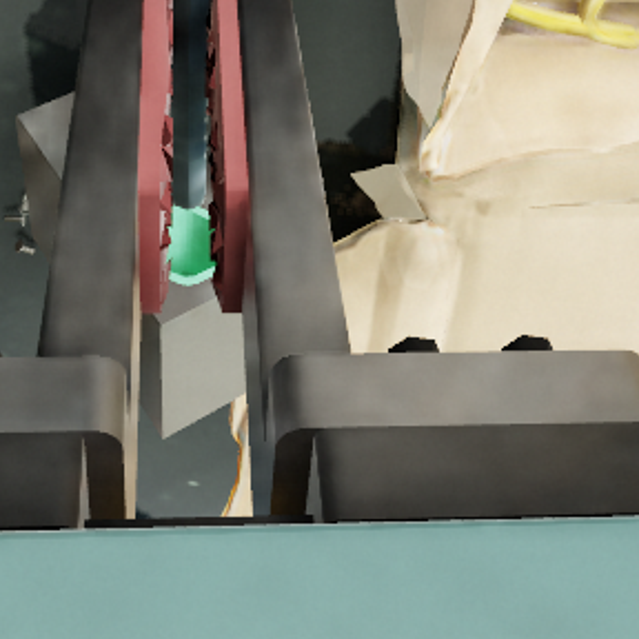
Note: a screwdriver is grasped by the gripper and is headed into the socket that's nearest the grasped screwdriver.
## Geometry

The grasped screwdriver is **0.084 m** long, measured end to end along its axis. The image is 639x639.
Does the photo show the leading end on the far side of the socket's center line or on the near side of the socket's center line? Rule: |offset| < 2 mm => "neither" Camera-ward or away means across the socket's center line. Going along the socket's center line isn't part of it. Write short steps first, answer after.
Leading end at (187, 201), socket at (186, 243)
Gap along the axis ≈ 7.1 mm
Pushed straight in, it lands at (187, 233)
Its miss has a component of 9.2 px to the far side
Scale that way ≈ 6.03 px/mm
Offset = 9.2 / 6.03 = 1.5 mm
Final answer: neither
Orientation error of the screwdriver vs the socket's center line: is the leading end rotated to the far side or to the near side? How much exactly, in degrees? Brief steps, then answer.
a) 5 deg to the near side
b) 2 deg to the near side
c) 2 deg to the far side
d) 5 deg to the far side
If it were straight, the screwdriver would be seen about 38° from end-on
It's seen about 43° from end-on
Its back end leans 43 - 38 = 5° to the far side, so its leading end points to the near side
Final answer: a
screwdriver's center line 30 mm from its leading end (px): (189, 24)
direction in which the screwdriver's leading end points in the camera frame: [-0.06, 0.72, 0.69]
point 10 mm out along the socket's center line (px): (186, 197)
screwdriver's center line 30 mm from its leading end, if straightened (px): (188, 39)
